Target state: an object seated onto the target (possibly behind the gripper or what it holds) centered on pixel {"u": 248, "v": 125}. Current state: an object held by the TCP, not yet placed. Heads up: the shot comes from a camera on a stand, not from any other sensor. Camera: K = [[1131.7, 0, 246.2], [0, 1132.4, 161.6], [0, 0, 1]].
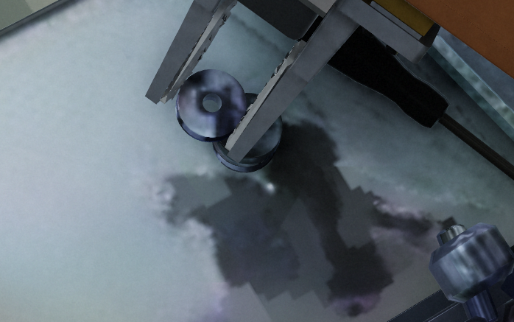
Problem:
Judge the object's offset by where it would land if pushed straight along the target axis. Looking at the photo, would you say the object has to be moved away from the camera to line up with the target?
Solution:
No

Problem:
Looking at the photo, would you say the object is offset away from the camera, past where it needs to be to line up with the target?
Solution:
Yes

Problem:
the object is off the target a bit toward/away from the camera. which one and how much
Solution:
away, 4 mm

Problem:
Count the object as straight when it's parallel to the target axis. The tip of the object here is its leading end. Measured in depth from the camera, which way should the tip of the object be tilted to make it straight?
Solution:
Toward the camera

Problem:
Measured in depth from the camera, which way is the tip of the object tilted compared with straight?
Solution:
Away from the camera

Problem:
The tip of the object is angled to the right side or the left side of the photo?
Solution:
It is angled to the left side.

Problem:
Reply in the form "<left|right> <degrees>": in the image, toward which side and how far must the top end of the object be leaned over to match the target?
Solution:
left 6

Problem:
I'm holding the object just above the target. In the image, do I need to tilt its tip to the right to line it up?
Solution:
Yes

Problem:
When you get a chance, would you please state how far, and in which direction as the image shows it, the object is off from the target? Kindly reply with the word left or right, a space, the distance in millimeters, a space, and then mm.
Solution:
left 13 mm

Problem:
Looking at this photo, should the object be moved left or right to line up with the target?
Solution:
It should be moved right.

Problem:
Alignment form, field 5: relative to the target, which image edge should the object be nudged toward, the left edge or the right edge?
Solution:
Right edge
